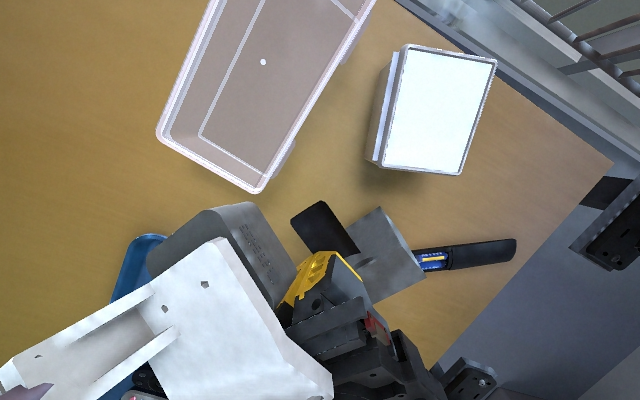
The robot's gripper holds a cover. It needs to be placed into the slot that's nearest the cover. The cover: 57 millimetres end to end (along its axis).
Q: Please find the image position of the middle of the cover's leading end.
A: [342, 260]

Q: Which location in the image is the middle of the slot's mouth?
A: [360, 264]

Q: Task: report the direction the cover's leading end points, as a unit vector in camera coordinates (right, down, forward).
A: [0.57, 0.80, 0.18]

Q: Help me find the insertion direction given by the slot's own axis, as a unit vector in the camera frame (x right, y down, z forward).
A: [0.64, 0.72, 0.28]

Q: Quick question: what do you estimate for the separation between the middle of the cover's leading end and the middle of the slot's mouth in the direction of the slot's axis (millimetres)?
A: 15.1 mm

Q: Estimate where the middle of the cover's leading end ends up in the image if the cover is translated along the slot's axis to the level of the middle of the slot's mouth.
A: [353, 270]

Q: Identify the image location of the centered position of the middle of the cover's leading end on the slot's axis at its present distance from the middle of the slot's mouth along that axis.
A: [350, 253]

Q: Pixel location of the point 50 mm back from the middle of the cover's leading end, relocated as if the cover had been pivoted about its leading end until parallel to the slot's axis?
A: [305, 221]

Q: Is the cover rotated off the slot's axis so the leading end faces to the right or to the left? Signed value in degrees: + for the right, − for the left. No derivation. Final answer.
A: -6

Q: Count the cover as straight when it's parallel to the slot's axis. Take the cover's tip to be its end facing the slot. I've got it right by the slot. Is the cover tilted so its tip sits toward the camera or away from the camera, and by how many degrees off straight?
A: Tip toward the camera, 5°

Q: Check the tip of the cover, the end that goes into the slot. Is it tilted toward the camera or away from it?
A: Toward the camera

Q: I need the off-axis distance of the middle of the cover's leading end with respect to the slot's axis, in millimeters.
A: 8.6 mm
